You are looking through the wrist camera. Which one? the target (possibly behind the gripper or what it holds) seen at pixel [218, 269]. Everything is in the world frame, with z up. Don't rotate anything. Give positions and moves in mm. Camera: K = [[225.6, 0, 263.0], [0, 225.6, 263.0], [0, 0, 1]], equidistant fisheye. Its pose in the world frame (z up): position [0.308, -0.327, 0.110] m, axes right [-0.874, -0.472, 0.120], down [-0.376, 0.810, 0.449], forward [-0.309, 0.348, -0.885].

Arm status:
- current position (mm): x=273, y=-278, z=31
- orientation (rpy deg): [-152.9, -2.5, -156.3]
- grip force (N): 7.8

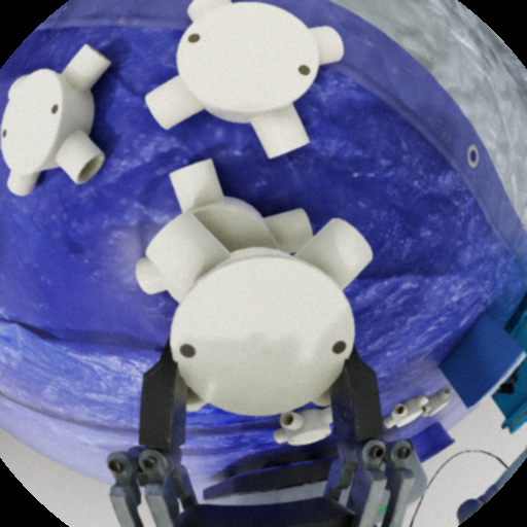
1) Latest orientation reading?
[-152.9, -2.5, -156.3]
